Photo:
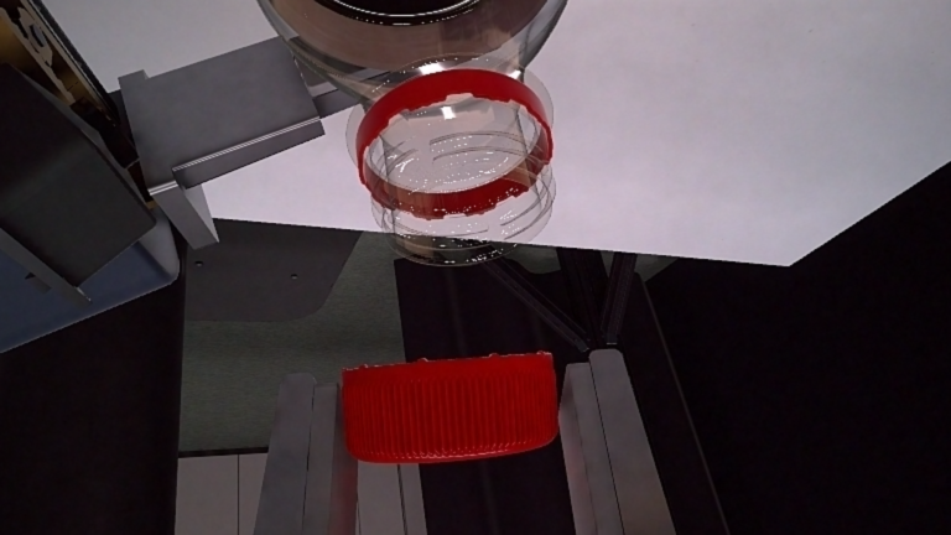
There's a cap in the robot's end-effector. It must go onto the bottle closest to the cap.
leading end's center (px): (447, 359)
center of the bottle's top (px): (468, 224)
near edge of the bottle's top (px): (462, 172)
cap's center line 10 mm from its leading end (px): (452, 431)
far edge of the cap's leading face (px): (453, 361)
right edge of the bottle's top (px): (553, 209)
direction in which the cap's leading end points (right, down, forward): [-0.08, -0.98, 0.16]
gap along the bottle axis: 0.0172 m
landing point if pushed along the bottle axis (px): (431, 256)
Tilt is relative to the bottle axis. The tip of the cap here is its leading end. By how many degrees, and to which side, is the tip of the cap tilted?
5° to the right
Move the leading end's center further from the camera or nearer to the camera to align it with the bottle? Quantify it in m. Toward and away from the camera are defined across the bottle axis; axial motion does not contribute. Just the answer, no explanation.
0.0074 m nearer
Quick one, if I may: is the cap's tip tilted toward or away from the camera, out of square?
Toward
